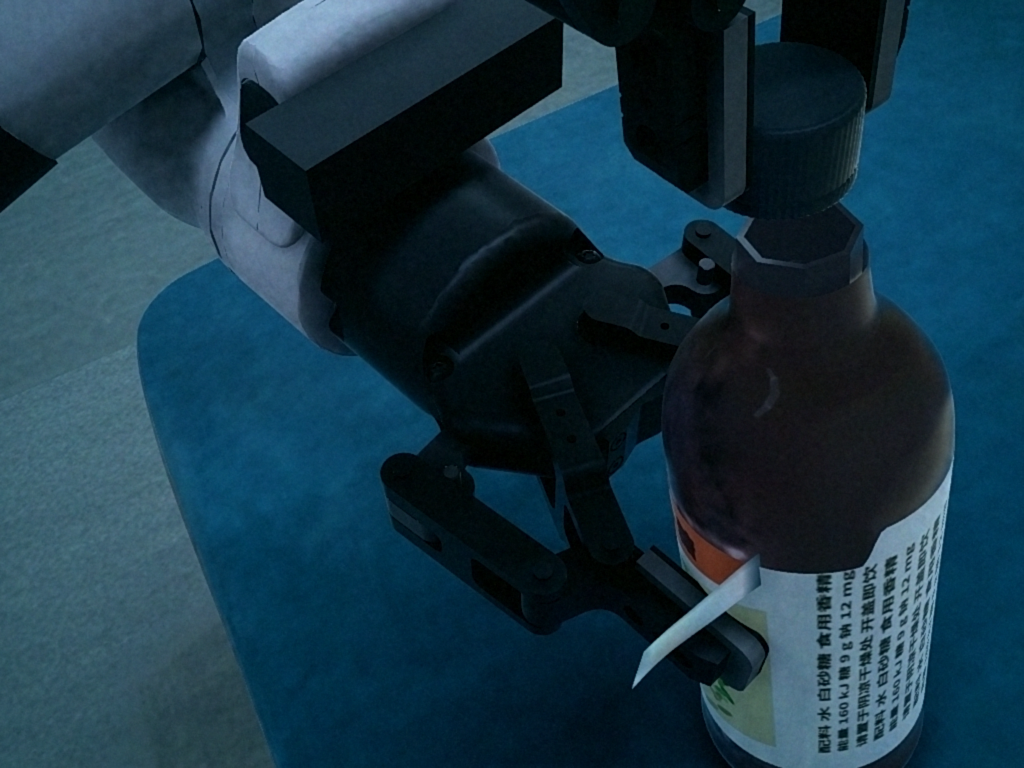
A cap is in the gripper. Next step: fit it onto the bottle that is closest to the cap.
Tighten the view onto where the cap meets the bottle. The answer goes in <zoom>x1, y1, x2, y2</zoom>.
<zoom>660, 50, 930, 320</zoom>
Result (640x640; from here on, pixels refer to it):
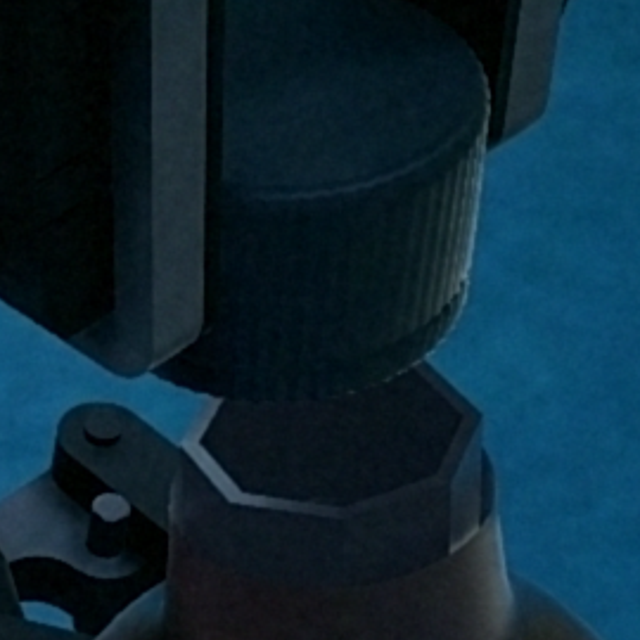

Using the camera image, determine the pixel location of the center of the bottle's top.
(329, 429)

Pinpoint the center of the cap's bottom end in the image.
(273, 282)

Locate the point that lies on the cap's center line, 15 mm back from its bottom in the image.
(284, 125)

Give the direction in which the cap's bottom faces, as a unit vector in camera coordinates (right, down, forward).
[0.13, 0.65, 0.75]

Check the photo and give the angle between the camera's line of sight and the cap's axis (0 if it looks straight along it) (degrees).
51°

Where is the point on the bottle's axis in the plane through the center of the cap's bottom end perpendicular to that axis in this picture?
(325, 281)

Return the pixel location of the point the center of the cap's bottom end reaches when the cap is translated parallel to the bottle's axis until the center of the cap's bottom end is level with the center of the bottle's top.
(279, 429)

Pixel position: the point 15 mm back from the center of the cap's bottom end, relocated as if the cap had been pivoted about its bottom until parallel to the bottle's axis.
(266, 115)

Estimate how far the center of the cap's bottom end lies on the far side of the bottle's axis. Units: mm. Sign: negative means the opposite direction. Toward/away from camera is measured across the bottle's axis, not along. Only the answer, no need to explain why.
0.4

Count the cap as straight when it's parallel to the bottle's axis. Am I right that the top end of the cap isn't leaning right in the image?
No

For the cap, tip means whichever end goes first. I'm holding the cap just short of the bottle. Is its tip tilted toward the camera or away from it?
Away from the camera.

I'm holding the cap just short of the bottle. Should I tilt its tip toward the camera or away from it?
Toward the camera.

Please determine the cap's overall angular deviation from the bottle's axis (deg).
8°
